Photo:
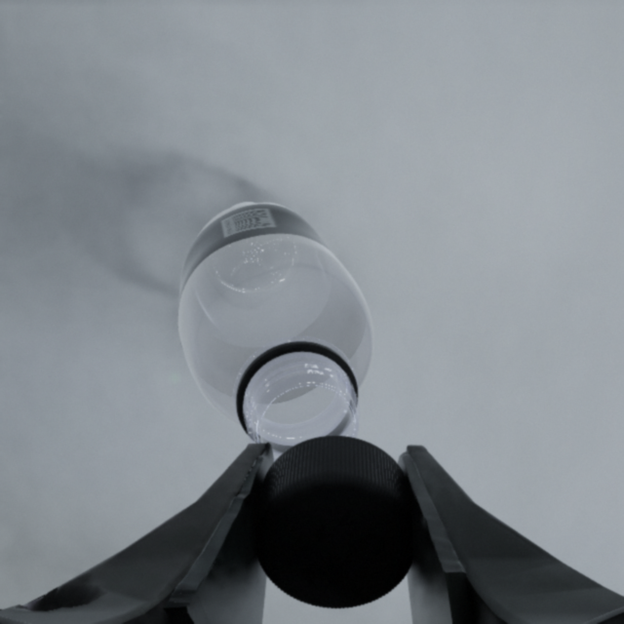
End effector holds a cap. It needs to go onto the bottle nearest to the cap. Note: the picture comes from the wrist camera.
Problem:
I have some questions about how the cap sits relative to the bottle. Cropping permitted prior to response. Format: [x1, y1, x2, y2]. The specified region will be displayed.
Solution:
[210, 314, 520, 624]
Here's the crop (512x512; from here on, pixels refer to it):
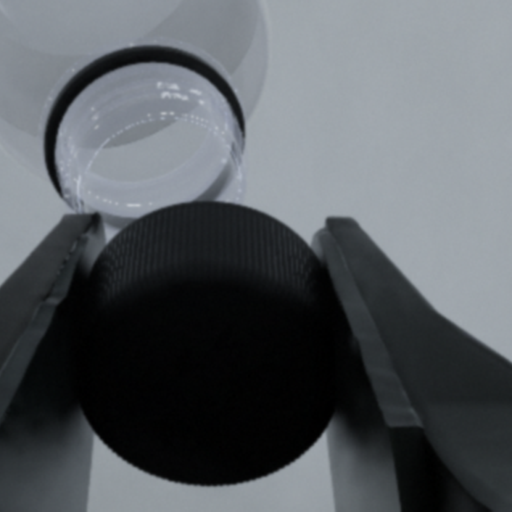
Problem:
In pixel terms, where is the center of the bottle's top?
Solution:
(161, 191)
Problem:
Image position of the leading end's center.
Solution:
(208, 308)
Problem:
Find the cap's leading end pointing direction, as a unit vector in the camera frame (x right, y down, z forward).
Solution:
[0.04, -0.35, 0.94]
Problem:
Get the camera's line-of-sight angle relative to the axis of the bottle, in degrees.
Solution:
32°
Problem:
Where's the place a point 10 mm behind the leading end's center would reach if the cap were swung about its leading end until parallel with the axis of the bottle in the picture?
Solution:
(225, 361)
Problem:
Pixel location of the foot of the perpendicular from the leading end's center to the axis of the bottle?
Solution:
(193, 291)
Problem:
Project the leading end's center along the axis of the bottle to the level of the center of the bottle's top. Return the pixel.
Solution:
(174, 206)
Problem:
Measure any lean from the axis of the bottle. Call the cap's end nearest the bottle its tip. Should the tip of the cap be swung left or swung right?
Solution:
It should be swung left.
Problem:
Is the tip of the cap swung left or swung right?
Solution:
It's swung right.
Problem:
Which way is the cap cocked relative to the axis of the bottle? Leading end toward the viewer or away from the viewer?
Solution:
Away
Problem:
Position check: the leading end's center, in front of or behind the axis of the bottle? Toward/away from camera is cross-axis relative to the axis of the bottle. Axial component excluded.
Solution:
Behind
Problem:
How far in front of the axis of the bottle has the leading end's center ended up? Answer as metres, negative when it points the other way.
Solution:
-0.003
